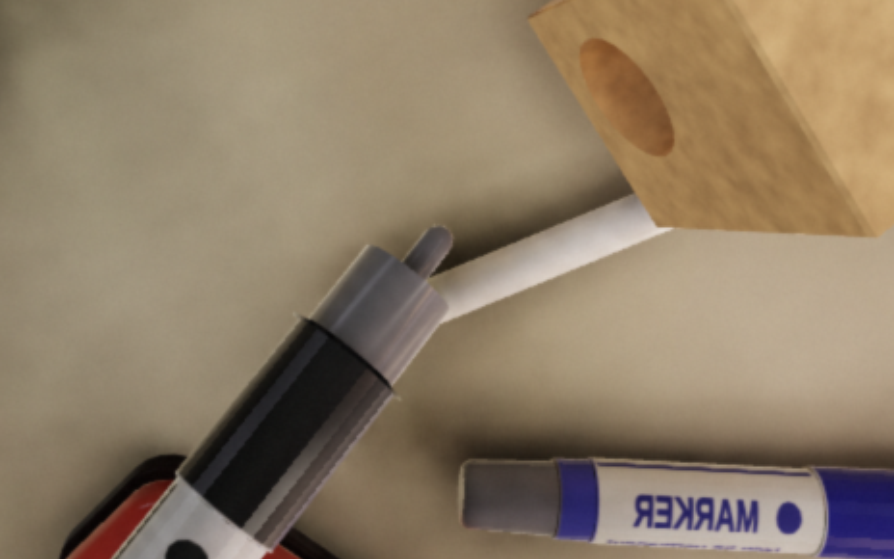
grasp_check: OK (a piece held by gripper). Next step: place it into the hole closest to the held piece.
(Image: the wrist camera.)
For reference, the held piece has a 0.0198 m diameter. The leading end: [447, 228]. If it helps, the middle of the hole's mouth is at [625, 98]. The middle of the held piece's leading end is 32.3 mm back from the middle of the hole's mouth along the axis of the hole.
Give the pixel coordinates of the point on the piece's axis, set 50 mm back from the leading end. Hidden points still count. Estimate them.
[227, 506]
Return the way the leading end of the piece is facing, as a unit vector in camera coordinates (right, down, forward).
[0.61, -0.75, 0.26]
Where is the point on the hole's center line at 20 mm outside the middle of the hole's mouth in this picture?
[520, 171]
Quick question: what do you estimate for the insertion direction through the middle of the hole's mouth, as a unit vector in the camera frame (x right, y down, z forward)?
[0.81, -0.54, 0.23]
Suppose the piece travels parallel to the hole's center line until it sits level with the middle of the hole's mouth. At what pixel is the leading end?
[613, 111]
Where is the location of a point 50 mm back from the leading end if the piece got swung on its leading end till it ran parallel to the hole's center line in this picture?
[159, 430]
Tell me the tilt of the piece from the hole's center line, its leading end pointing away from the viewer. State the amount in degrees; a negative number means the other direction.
1
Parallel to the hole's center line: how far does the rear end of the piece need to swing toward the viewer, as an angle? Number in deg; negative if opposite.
-1
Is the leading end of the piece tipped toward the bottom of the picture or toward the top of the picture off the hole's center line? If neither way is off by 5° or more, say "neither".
Up
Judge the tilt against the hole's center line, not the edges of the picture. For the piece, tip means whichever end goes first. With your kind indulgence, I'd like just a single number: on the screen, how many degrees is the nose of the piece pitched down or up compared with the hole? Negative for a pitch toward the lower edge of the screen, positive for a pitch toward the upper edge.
+16°
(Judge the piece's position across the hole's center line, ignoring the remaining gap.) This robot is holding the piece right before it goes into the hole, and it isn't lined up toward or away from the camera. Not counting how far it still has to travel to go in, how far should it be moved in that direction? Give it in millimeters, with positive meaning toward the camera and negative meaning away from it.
+7 mm
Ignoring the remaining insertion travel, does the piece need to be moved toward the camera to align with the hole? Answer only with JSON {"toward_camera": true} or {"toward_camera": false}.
{"toward_camera": true}
